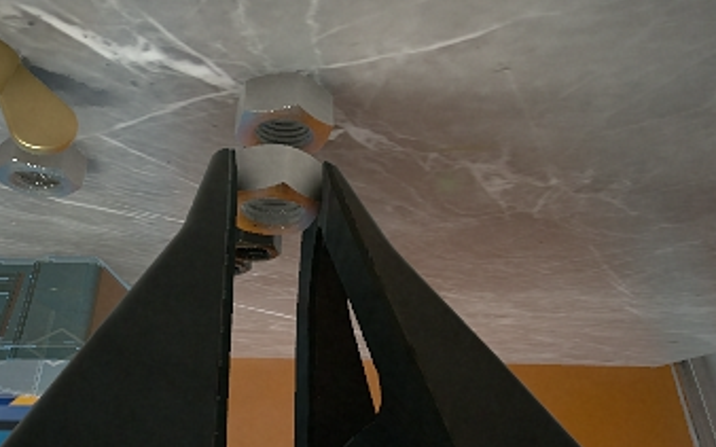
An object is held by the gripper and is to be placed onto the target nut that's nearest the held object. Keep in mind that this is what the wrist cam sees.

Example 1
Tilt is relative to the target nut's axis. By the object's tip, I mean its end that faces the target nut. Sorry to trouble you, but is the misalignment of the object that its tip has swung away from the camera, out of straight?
Yes

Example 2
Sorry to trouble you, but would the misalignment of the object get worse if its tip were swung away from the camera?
Yes

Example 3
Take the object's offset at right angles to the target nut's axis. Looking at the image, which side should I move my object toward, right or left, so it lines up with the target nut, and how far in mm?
Right, 2.0 mm

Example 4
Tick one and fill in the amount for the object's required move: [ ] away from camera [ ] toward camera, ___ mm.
Away from camera, 2.4 mm
